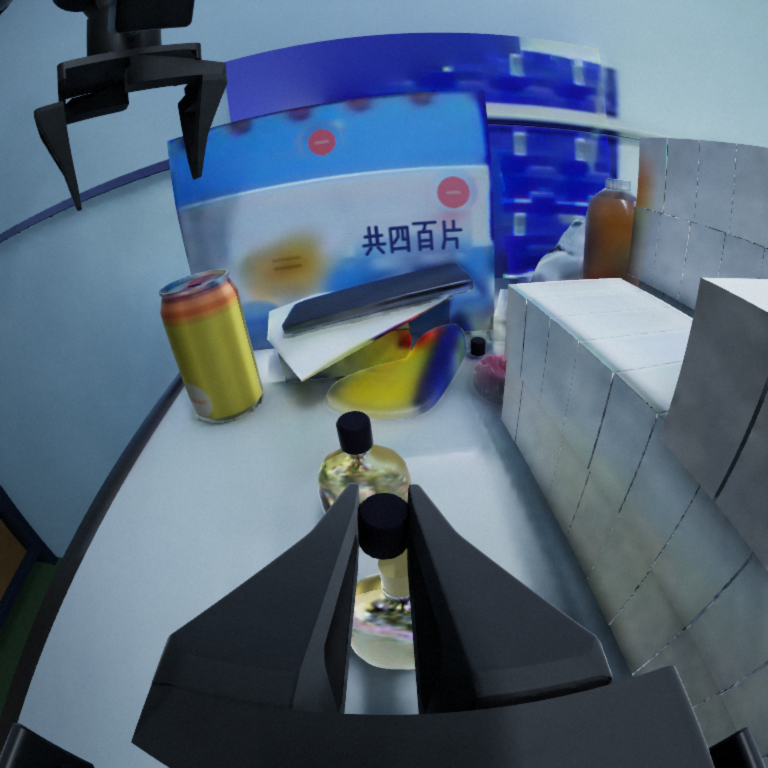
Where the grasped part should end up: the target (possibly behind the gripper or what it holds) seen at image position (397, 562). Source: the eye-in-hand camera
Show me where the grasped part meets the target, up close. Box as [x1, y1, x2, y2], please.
[330, 490, 440, 600]
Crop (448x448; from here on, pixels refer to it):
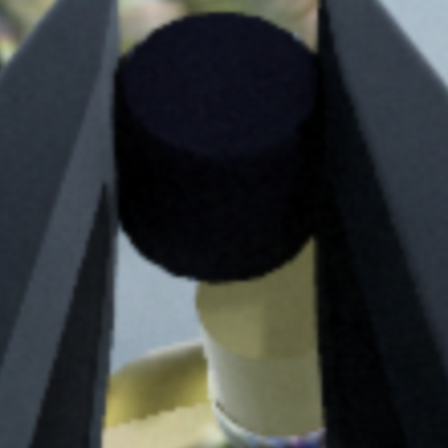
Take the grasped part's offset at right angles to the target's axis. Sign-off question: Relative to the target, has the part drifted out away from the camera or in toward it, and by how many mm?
Out away from the camera, 6 mm
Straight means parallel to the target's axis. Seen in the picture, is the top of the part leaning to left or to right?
right
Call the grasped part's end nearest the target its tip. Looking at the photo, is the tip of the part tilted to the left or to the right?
To the left.
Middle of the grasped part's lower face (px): (218, 204)
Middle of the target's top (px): (274, 294)
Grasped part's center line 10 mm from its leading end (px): (220, 118)
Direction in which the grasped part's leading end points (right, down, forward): [-0.01, 0.86, 0.51]
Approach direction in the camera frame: [0.10, 0.85, 0.51]
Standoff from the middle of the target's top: 4 mm
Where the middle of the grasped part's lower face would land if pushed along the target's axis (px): (224, 233)
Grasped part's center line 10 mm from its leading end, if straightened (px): (204, 119)
